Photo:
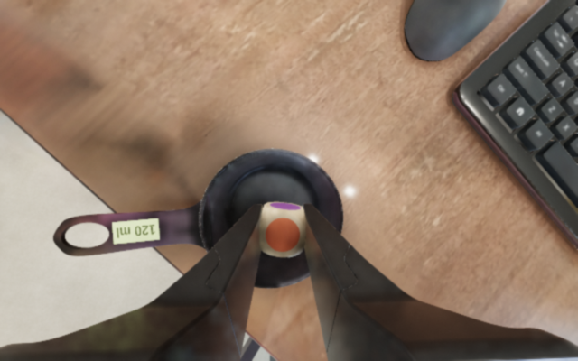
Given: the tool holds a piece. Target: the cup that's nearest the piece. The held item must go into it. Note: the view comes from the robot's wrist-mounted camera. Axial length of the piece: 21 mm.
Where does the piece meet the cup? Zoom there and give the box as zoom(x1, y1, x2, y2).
zoom(140, 91, 410, 361)
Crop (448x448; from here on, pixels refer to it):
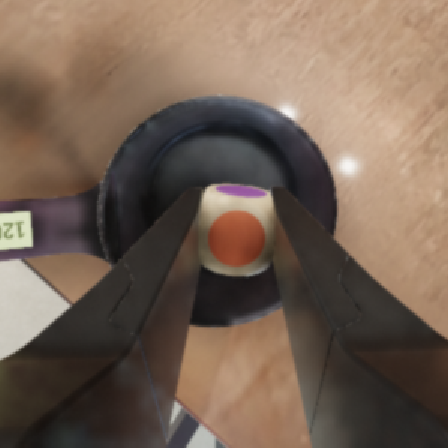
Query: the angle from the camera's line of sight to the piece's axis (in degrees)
16°
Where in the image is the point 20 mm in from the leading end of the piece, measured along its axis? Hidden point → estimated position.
(237, 237)
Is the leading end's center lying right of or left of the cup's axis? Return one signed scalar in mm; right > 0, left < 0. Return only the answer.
4.9
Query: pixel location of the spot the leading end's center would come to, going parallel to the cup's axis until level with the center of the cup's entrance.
(235, 211)
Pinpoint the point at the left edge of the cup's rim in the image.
(103, 213)
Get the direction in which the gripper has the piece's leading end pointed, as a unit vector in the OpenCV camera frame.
[-0.03, -0.07, 1.00]
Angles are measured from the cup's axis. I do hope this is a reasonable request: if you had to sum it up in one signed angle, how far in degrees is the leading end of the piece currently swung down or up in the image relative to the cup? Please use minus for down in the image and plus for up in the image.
+4°
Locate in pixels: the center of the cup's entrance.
(221, 211)
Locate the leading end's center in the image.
(237, 216)
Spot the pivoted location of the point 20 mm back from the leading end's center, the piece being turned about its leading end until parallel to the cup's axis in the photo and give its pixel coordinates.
(241, 231)
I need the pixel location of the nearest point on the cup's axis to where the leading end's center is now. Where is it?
(221, 216)
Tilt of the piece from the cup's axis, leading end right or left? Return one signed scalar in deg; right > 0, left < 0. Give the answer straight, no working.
3
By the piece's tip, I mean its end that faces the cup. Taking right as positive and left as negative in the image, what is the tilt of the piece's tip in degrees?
3°
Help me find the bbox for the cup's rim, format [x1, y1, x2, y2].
[103, 100, 332, 323]
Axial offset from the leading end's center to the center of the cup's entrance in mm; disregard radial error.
Hard to tell from nearly end-on: roughly 0 to 11 mm. A side view would help.
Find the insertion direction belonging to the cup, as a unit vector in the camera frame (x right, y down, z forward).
[-0.09, 0.00, 1.00]
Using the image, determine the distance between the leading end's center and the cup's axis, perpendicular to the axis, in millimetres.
4.9 mm
